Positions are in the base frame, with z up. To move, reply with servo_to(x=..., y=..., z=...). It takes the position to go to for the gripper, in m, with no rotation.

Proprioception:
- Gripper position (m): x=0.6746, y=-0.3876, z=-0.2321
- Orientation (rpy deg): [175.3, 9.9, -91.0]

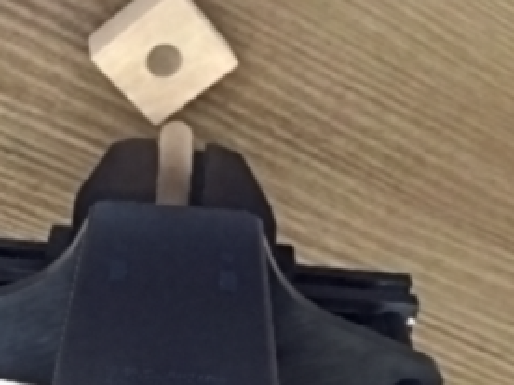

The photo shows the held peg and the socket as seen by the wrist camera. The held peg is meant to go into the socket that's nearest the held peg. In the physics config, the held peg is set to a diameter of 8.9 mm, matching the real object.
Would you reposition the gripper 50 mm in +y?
servo_to(x=0.6746, y=-0.3376, z=-0.2321)

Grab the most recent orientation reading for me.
[175.3, 9.9, -91.0]
